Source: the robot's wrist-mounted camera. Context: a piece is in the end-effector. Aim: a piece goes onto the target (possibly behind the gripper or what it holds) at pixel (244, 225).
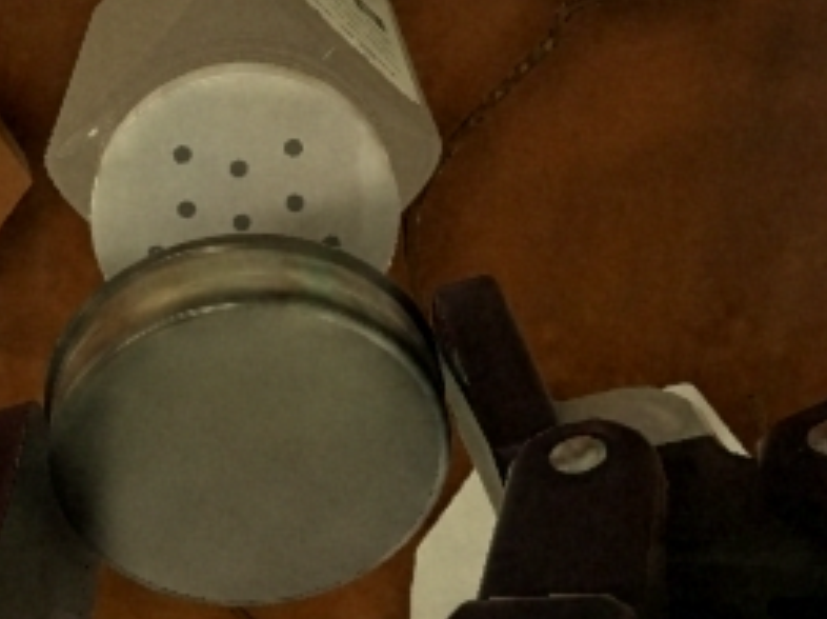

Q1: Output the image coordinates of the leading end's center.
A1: (244, 400)
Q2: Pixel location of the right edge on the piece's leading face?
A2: (445, 389)
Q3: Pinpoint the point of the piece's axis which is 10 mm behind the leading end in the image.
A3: (249, 459)
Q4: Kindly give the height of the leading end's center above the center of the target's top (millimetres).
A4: 27 mm
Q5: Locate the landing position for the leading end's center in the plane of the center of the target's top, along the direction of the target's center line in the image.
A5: (241, 297)
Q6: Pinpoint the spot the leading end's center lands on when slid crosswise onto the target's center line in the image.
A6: (248, 321)
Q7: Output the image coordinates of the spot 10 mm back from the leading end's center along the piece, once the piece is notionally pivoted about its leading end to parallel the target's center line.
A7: (245, 447)
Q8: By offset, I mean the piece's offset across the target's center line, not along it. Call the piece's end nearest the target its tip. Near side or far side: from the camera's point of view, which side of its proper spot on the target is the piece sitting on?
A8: Far side
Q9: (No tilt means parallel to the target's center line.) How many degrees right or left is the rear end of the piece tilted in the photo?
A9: 2° right.
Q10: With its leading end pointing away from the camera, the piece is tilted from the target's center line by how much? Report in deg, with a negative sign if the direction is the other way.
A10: -9
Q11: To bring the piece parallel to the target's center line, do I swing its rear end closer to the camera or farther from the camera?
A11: closer
